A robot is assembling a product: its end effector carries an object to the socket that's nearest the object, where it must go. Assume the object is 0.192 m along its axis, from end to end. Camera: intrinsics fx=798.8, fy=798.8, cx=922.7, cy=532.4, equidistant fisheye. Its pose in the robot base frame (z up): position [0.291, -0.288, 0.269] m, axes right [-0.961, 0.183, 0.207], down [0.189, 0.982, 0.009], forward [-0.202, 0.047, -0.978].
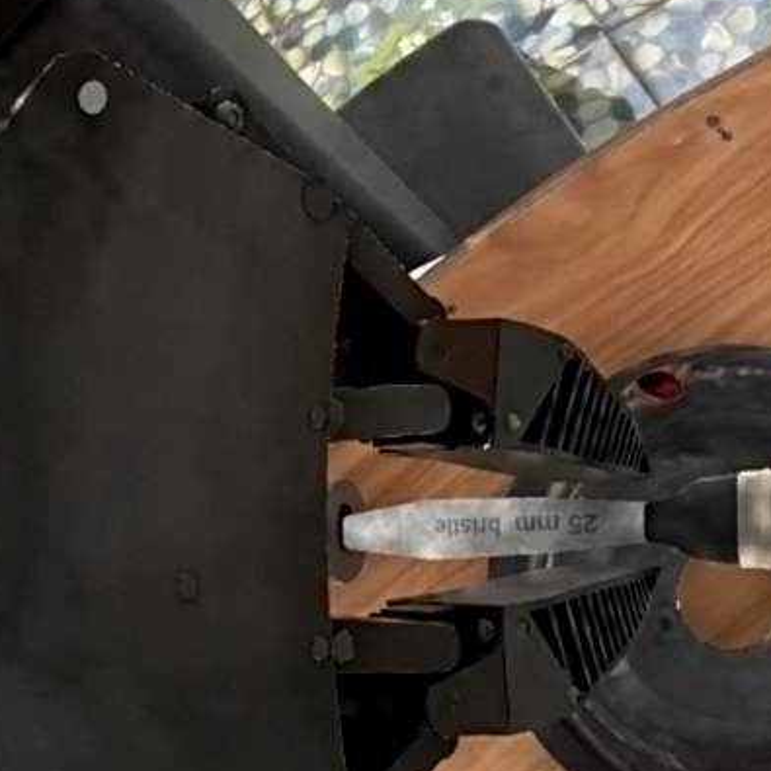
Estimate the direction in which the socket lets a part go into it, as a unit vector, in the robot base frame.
[0.99, -0.17, 0.00]
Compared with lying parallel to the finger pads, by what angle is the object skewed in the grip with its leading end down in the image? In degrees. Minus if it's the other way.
0
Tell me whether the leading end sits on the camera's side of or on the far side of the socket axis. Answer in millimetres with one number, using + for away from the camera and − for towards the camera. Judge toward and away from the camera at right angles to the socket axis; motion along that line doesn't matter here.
-7.0
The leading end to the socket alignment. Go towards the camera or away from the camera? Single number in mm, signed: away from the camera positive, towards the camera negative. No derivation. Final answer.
7.0
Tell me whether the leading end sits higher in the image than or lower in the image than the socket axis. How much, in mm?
Lower, 0.4 mm
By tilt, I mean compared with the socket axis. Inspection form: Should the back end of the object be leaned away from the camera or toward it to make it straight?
The back end should be leaned 14° away from the camera.
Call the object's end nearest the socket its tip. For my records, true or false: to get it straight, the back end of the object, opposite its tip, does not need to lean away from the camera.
False
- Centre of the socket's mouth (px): (345, 531)
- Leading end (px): (350, 532)
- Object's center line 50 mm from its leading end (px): (491, 527)
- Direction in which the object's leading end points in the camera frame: [-1.00, 0.02, 0.03]
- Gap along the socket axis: 5.7 mm
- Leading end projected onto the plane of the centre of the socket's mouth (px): (334, 532)
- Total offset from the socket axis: 7.0 mm
